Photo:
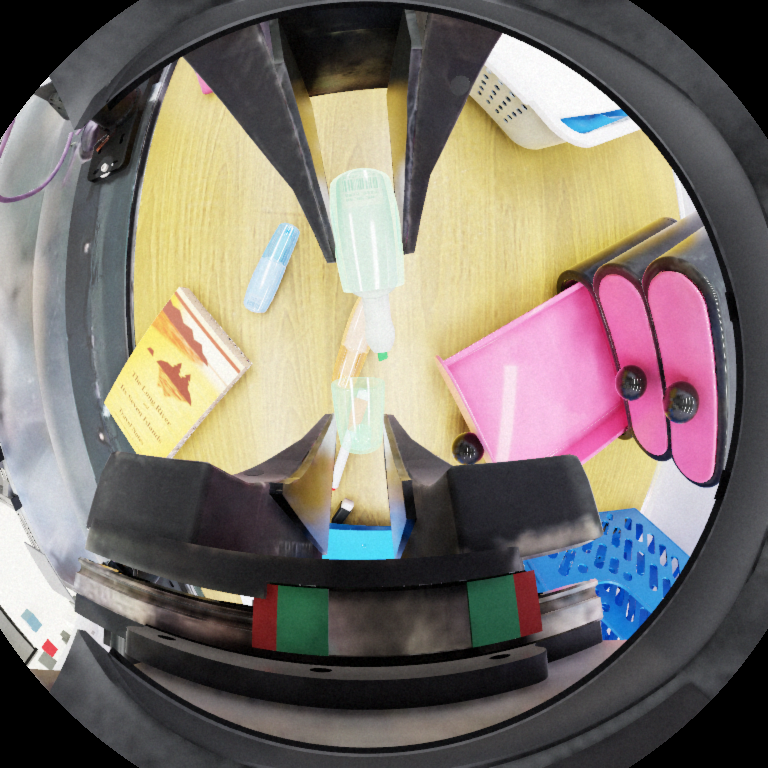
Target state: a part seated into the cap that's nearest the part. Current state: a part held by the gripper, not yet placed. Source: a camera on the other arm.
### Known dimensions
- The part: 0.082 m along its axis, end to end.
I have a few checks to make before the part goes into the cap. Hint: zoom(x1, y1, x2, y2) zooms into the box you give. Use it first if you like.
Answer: zoom(320, 250, 470, 400)
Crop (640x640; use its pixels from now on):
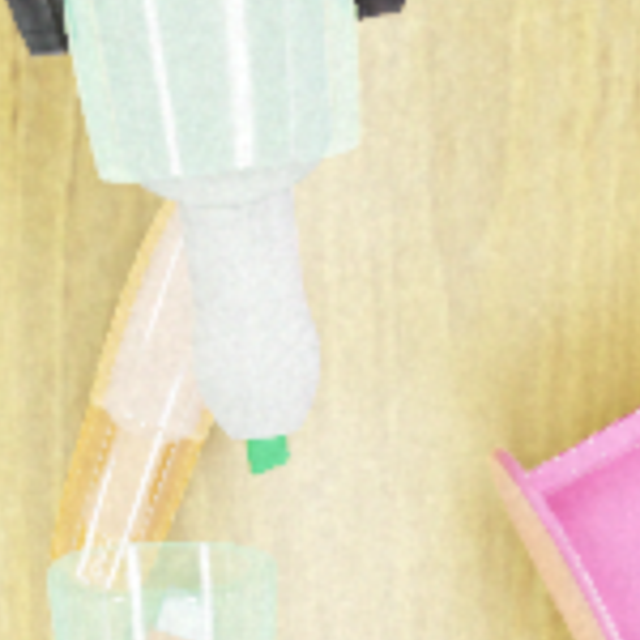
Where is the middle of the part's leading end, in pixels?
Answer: (270, 473)
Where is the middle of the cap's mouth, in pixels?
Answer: (162, 568)
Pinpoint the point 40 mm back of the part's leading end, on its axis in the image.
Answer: (221, 91)
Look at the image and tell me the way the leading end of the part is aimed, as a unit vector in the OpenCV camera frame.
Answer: [0.11, 0.87, 0.47]
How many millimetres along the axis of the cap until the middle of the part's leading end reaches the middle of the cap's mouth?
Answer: 10.7 mm
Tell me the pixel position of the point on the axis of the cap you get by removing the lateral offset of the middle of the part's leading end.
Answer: (158, 474)
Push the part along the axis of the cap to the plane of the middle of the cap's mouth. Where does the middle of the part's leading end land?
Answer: (271, 567)
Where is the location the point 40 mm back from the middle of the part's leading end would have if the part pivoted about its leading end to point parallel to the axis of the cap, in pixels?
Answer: (267, 85)
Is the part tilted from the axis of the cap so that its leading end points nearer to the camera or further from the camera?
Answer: Further
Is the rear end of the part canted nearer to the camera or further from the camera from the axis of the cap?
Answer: Nearer
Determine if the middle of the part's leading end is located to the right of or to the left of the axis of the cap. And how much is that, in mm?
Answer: Right, 11.7 mm
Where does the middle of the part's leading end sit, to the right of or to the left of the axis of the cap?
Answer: Right
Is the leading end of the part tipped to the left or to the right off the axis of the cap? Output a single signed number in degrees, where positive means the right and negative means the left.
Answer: 6
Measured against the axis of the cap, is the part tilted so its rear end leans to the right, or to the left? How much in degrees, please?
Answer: Left, 6°
